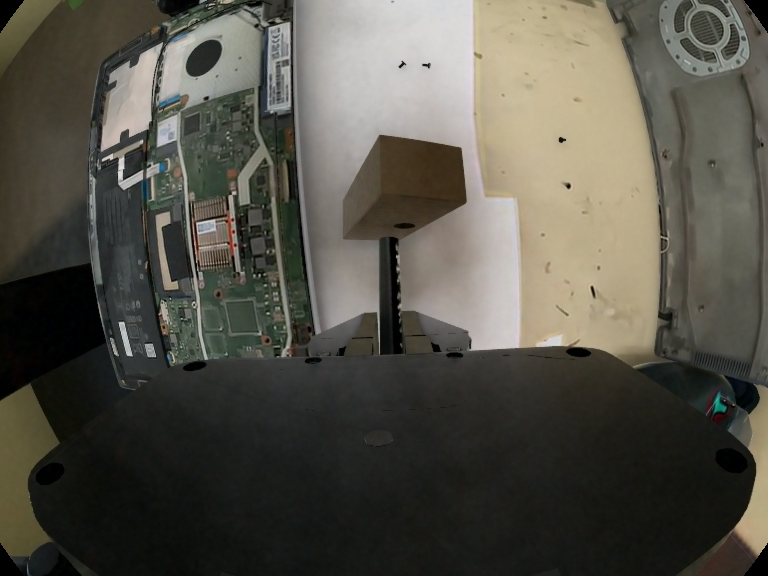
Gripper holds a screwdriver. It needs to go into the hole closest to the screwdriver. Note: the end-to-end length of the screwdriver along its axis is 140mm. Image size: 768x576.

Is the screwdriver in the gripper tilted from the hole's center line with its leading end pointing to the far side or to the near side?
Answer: Far side
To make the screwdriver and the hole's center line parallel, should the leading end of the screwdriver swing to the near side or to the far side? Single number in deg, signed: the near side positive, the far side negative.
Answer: 4.9
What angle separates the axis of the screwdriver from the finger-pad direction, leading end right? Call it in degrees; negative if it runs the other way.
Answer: 0.7
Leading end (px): (388, 239)
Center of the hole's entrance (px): (404, 225)
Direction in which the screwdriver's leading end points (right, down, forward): [-0.03, -0.99, 0.13]
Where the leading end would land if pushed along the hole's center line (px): (388, 227)
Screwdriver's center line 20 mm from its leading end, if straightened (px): (390, 282)
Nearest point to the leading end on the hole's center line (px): (405, 238)
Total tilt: 4.9°
